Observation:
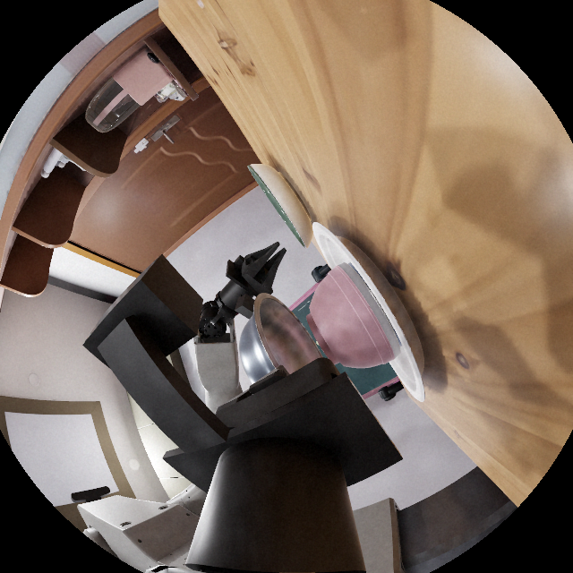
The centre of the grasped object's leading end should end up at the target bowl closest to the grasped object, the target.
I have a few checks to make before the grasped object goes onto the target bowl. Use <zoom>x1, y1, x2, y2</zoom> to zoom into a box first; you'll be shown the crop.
<zoom>210, 280, 400, 470</zoom>
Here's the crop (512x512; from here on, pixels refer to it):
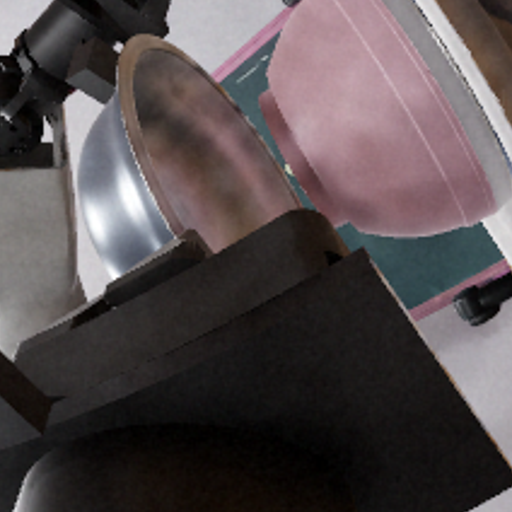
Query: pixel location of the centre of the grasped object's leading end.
(242, 184)
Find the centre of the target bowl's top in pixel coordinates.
(298, 161)
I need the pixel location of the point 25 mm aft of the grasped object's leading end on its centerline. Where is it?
(195, 211)
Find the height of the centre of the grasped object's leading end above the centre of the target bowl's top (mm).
25.0 mm
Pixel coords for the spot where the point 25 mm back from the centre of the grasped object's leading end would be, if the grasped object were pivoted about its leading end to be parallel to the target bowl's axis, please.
(193, 211)
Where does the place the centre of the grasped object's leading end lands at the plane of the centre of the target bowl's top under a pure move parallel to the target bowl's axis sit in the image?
(293, 155)
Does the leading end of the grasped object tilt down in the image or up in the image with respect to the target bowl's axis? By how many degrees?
Up, 1.3 deg
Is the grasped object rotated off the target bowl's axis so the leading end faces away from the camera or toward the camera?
Toward
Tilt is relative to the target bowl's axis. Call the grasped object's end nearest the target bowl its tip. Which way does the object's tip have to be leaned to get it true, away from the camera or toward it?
Away
